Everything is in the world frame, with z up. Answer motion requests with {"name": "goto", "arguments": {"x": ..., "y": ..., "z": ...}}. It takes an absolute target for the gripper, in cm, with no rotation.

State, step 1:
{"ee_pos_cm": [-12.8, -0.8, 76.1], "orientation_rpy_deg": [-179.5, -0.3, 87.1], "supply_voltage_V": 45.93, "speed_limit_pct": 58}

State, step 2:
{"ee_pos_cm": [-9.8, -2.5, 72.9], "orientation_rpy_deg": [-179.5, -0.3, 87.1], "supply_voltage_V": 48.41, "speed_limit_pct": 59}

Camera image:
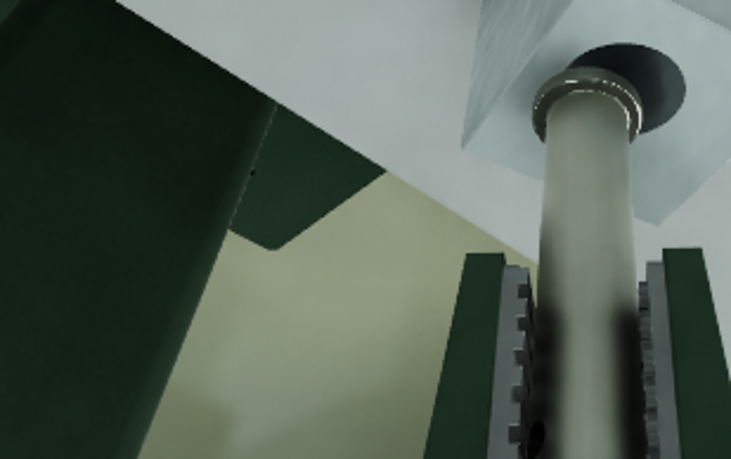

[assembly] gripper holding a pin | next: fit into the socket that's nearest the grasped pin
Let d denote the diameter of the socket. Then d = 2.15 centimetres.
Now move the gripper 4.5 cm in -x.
{"name": "goto", "arguments": {"x": -14.3, "y": -2.5, "z": 72.9}}
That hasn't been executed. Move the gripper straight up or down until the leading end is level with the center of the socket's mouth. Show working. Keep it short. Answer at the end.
Now at [-9.8, -2.5, 72.9]
Move by [0.0, 0.0, -0.1]
x: -9.8 + 0.0 = -9.8
y: -2.5 + 0.0 = -2.5
z: 72.9 - 0.1 = 72.8
Answer: {"name": "goto", "arguments": {"x": -9.8, "y": -2.5, "z": 72.8}}
